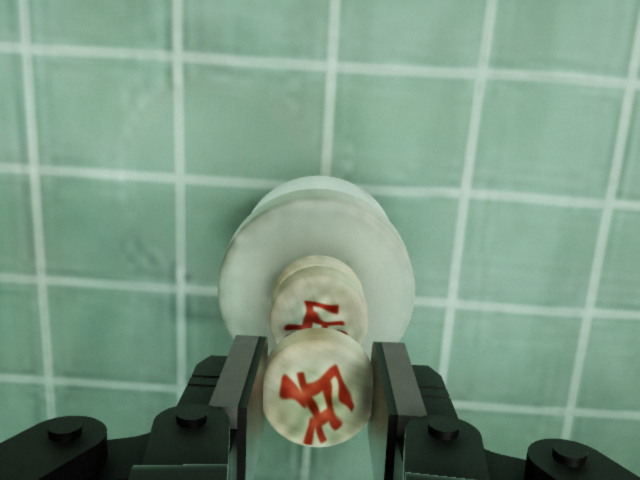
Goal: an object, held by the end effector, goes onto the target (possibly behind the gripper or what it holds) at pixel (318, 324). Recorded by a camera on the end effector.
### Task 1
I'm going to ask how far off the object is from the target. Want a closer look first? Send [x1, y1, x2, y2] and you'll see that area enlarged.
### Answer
[180, 240, 390, 450]
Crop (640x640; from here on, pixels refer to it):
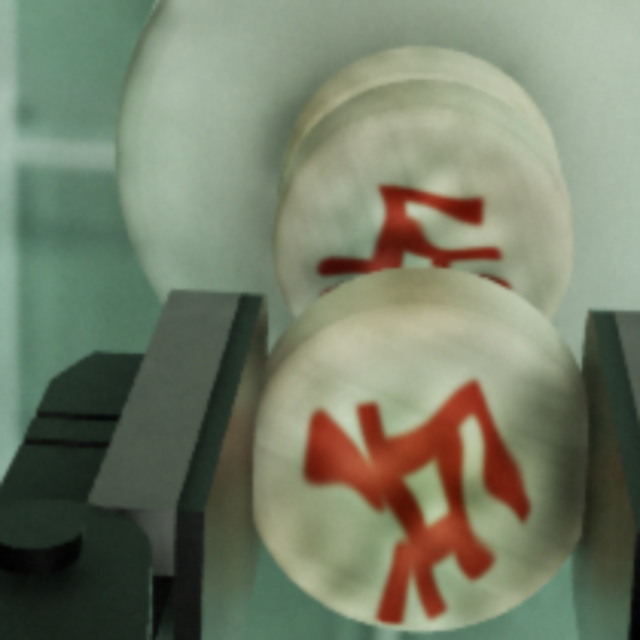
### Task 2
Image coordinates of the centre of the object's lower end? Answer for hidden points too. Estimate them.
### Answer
[421, 417]
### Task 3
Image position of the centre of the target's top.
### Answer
[422, 257]
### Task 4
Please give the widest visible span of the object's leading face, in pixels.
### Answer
336
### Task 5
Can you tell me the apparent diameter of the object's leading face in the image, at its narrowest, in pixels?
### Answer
308
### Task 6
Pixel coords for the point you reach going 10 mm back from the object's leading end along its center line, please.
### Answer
[419, 479]
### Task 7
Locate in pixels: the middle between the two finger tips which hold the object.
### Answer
[420, 465]
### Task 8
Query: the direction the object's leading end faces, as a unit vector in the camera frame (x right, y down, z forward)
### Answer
[0.01, -0.24, 0.97]
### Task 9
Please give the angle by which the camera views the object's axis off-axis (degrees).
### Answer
25
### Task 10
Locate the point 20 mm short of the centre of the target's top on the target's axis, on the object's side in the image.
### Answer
[418, 368]
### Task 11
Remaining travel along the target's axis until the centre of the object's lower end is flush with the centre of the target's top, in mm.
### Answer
19 mm
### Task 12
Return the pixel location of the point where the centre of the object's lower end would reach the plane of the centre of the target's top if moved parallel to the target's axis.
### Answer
[425, 306]
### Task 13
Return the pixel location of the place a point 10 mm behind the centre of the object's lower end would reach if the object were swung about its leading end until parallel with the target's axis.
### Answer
[419, 486]
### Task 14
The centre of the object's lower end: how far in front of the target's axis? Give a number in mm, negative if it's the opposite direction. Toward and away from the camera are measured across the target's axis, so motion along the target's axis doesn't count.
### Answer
-4
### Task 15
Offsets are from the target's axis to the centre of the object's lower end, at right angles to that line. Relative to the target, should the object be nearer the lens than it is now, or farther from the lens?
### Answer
Nearer
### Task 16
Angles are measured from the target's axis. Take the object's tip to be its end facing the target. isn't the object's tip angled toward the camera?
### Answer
no
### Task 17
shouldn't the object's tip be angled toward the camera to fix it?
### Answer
yes
